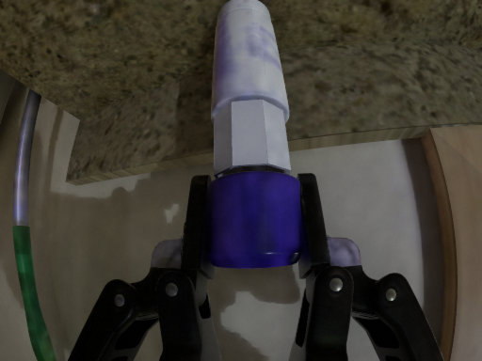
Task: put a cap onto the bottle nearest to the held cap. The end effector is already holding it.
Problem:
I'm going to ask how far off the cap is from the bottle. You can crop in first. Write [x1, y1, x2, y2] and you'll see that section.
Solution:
[160, 130, 340, 310]
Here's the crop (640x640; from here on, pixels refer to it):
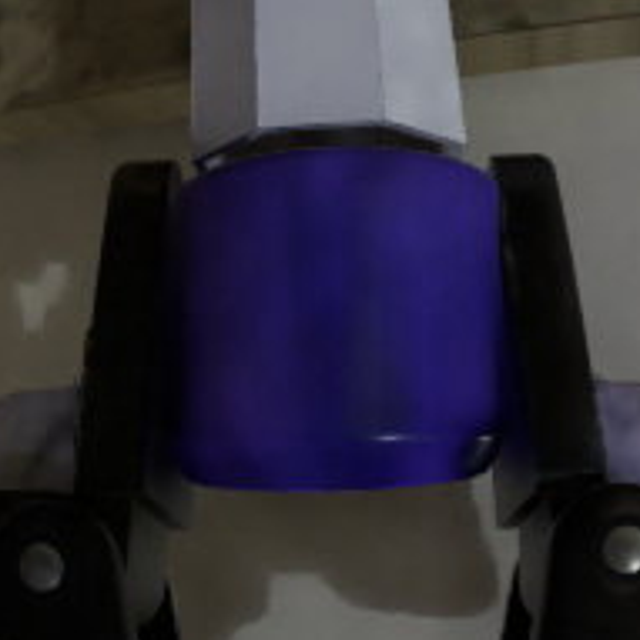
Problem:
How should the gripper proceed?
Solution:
It's lined up and straight, so slide it straight on.
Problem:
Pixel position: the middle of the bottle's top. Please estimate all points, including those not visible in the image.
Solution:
[332, 169]
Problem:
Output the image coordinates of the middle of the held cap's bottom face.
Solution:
[336, 194]
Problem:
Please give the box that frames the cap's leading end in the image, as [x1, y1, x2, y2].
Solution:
[171, 140, 499, 231]
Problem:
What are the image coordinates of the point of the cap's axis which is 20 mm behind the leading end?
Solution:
[341, 375]
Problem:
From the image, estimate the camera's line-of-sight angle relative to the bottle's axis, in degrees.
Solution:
72
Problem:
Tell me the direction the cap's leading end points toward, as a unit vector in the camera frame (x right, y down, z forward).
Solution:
[-0.02, -0.96, 0.29]
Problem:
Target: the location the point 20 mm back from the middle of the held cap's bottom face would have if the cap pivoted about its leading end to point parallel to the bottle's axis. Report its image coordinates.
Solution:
[344, 375]
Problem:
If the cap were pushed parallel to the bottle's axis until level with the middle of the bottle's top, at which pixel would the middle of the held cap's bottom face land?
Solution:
[334, 169]
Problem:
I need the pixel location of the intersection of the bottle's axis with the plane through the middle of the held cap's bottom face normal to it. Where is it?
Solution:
[333, 195]
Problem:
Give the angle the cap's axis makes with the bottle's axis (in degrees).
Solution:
1
